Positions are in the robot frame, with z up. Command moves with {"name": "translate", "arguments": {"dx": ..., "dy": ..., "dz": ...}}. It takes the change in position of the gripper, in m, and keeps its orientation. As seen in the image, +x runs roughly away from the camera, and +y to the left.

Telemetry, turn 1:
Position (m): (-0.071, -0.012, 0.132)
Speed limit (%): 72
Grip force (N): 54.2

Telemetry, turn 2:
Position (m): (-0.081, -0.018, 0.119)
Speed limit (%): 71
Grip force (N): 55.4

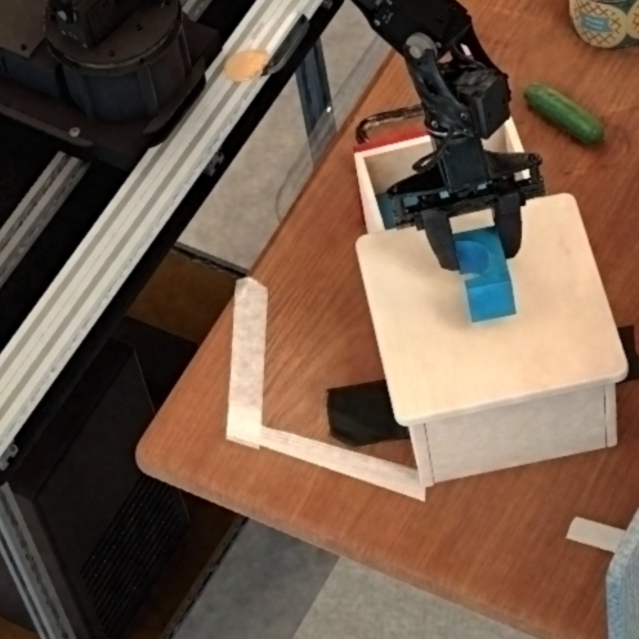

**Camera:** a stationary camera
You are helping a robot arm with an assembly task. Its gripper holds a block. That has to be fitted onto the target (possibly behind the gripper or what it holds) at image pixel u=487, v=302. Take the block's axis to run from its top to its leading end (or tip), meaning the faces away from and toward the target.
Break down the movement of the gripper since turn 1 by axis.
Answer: (-0.010, -0.006, -0.013)
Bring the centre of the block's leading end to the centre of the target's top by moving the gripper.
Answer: {"name": "translate", "arguments": {"dx": 0.001, "dy": 0.000, "dz": -0.015}}
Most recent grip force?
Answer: 55.4 N
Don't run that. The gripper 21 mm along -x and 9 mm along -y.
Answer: {"name": "translate", "arguments": {"dx": -0.021, "dy": -0.009, "dz": 0.000}}
